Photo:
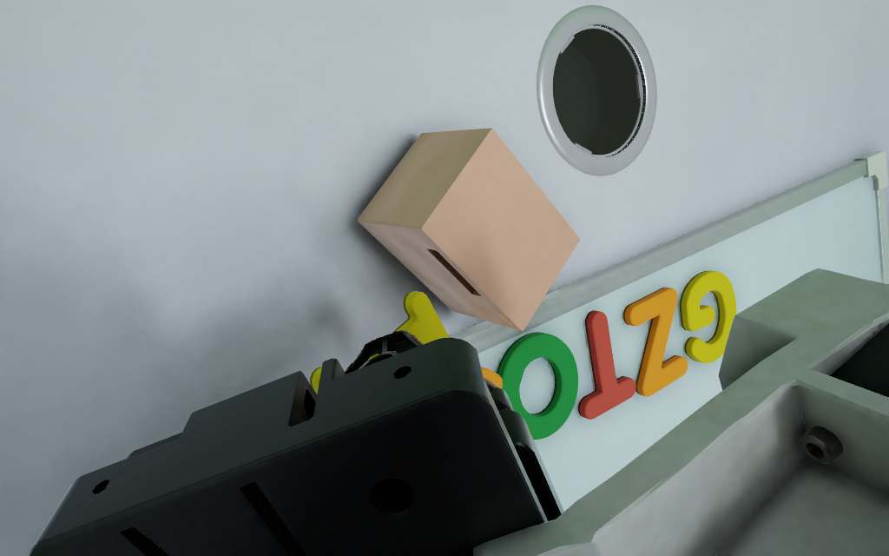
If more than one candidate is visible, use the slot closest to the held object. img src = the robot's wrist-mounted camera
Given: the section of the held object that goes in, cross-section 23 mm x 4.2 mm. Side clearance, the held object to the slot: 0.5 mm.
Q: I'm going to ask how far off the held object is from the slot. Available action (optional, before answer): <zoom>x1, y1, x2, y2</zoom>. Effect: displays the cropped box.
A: <zoom>390, 190, 560, 360</zoom>
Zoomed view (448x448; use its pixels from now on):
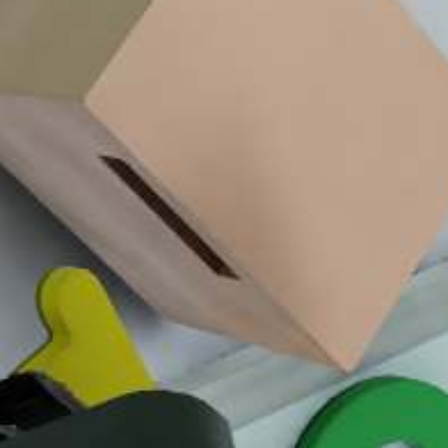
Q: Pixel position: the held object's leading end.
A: (122, 336)
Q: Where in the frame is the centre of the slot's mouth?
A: (171, 219)
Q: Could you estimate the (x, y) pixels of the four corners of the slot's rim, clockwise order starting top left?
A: (96, 154), (122, 159), (244, 281), (217, 275)
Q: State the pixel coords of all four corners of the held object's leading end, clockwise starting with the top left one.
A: (72, 260), (96, 261), (171, 411), (147, 408)
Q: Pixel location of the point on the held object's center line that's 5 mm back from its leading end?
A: (95, 362)
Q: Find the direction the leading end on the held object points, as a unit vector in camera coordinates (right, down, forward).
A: [0.63, -0.56, 0.54]
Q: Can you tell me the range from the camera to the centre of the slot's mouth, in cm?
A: 20.9 cm
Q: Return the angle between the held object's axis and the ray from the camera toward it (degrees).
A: 59.9°
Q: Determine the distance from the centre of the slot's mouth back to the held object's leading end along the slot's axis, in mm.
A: 14.9 mm
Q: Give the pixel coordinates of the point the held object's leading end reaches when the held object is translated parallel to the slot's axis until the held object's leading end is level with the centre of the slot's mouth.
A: (191, 233)
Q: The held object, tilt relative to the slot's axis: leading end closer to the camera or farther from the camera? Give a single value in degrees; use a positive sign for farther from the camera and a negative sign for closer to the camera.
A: 18.3
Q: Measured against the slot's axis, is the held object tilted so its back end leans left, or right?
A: left
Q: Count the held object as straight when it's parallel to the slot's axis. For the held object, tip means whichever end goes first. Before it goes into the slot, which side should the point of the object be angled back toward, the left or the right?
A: It should be angled back toward the left.
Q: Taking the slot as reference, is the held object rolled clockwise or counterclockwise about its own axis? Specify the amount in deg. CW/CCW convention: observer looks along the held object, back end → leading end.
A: counterclockwise, 0.9°
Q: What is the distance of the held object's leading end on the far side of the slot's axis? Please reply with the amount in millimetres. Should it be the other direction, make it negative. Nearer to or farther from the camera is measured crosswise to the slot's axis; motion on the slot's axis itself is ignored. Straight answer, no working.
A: 0.4
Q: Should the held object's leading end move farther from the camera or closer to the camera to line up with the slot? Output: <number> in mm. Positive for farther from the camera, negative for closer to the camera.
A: -0.4
